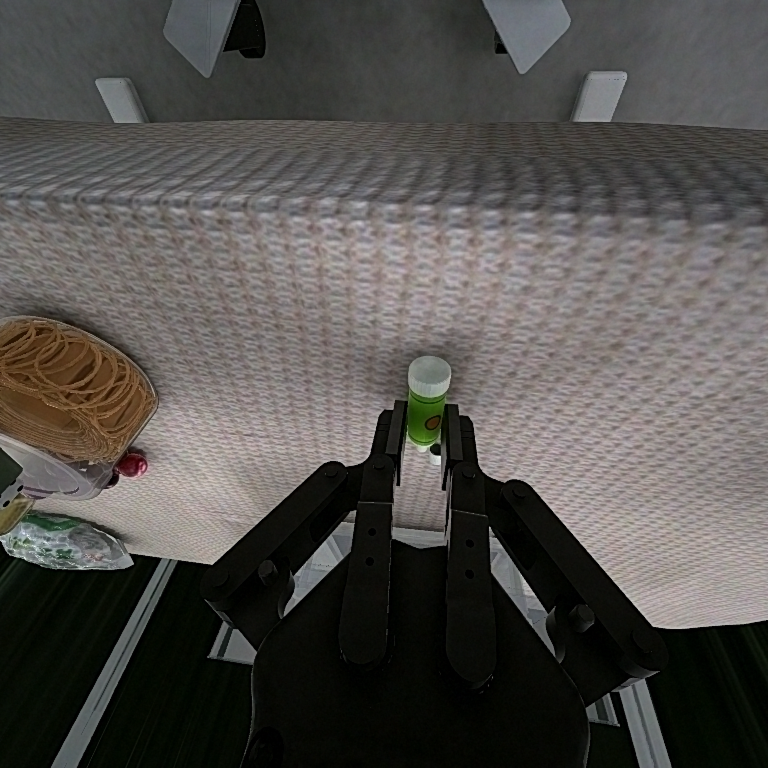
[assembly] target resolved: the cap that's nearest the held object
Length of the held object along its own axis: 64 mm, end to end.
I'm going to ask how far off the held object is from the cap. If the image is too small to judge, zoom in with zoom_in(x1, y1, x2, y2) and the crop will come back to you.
zoom_in(380, 400, 480, 500)
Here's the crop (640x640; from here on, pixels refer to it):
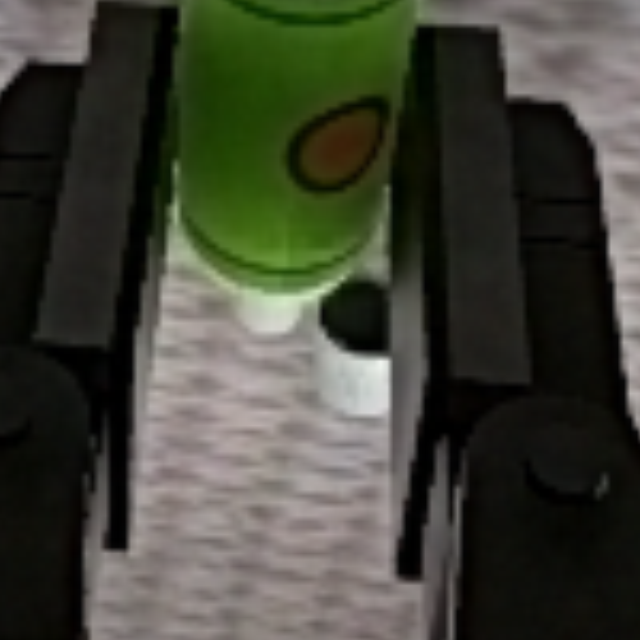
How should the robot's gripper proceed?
Shift the held object 9.4 mm right and 5.1 mm to the far side. Then push it straight in.
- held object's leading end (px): (266, 304)
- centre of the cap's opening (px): (368, 317)
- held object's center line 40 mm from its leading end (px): (296, 24)
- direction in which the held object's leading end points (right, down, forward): [0.03, 0.68, 0.73]
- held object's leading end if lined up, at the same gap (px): (375, 272)
